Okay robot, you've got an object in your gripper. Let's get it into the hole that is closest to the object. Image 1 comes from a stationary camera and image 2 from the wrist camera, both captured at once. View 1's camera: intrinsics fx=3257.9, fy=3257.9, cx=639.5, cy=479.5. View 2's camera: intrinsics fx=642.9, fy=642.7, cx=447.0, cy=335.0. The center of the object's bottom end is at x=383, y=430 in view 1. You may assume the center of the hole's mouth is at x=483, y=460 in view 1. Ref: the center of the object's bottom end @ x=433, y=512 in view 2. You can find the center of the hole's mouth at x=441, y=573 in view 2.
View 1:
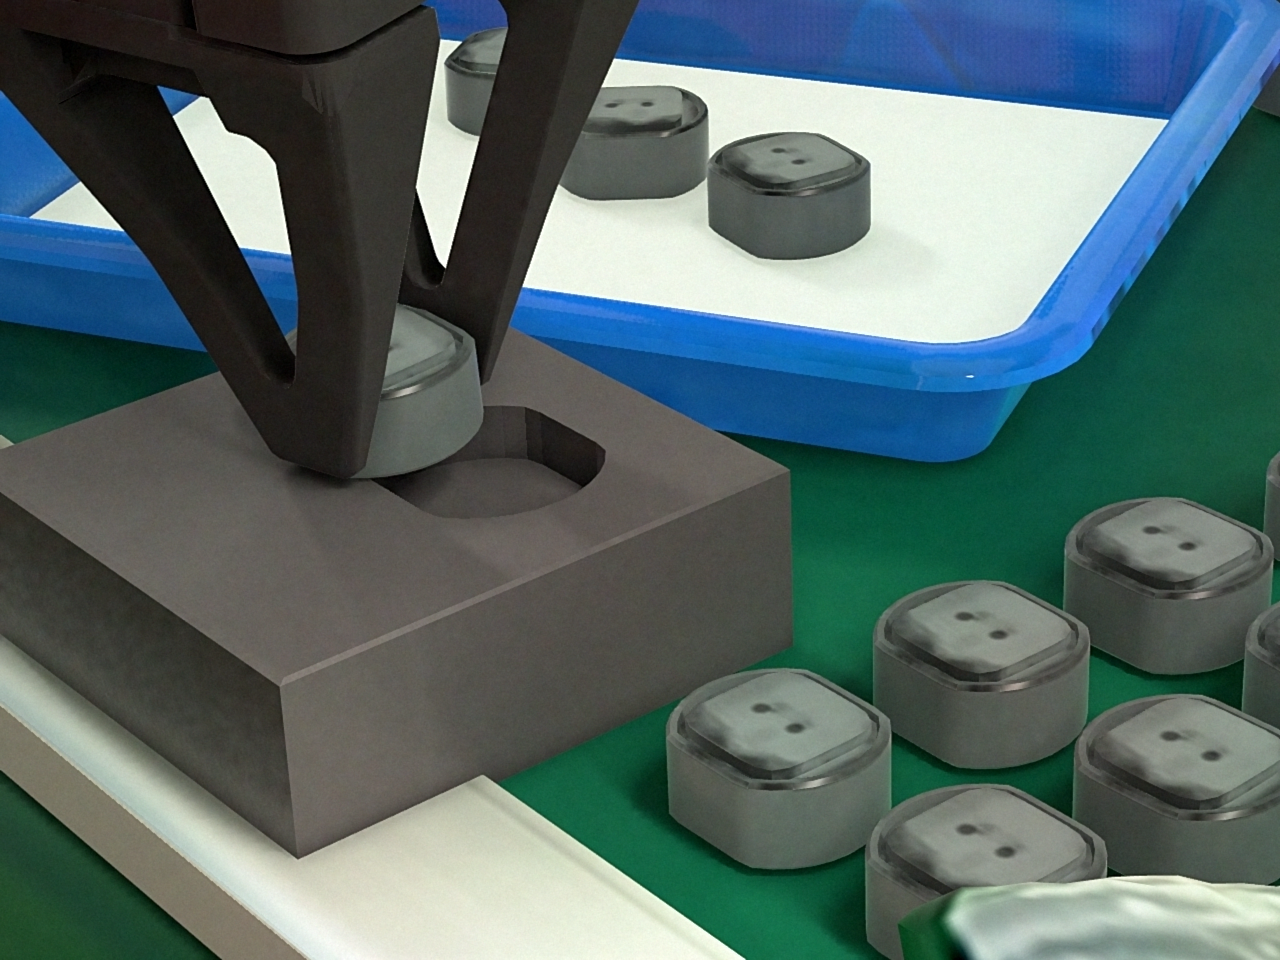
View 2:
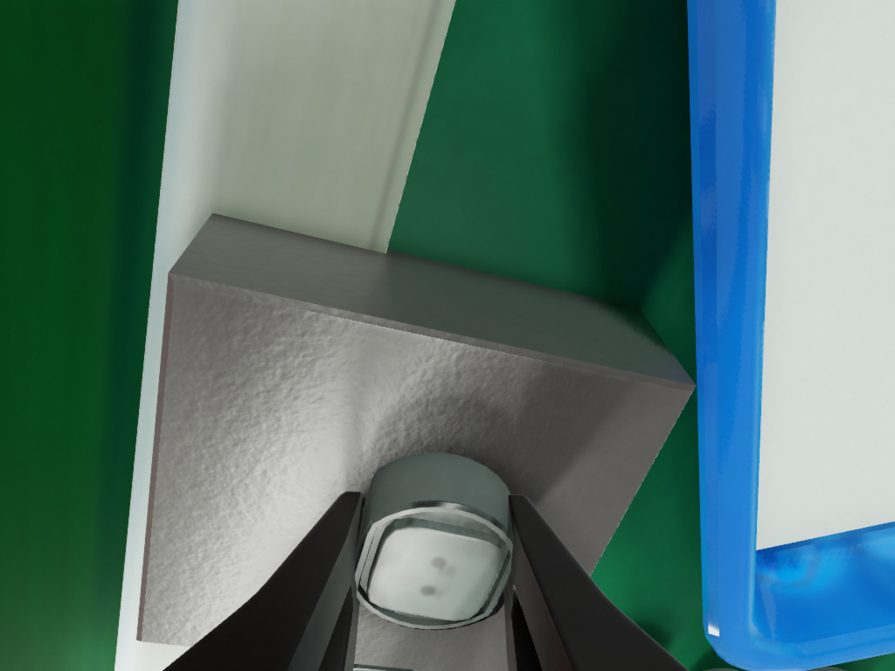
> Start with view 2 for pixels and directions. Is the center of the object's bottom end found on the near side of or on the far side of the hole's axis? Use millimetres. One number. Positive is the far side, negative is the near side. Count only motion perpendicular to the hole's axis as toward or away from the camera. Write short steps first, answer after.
View 2: leading end at x=433, y=512, hole at x=441, y=573
View 1: leading end at x=383, y=430, hole at x=483, y=460
Let g be the gap along the axis, d the offset away from view 2's camera, and s the offset to the right in view 2
s ≈ -0.4 mm
In view 2 it looks -10.0 mm out along the axis: 0.76 g + 0.64 d = -10.0
In view 1 it looks 4.9 mm out along the axis: 0.89 g - 0.27 d + 0.37 s = 4.9
Solving: g = 0.7 mm, d = -16.4 mm
=> -16.4

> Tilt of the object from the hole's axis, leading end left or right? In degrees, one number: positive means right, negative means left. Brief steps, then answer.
Leading end at x=433, y=512
10 mm back along its center line: x=433, y=557
If it were straight, that would be at x=437, y=558
The difference has a component of 4.0 px left
At about 6.29 px/mm, that's 4.0 / 6.29 = 0.6 mm
Its tail end leans asin(0.6 / 10) = 3° that way, so its leading end points right
=> 3

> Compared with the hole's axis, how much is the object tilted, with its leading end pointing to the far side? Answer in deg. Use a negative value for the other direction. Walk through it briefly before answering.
If it were straight, the object would be seen about 45° from end-on
It's seen about 44° from end-on
Its tail end leans 45 - 44 = 1° to the near side, so its leading end points to the far side
=> 1
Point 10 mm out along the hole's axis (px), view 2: x=445, y=620
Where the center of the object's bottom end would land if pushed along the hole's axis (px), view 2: x=433, y=509
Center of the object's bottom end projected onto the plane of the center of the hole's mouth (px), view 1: x=383, y=435

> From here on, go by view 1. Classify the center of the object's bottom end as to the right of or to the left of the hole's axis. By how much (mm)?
13.3 mm left
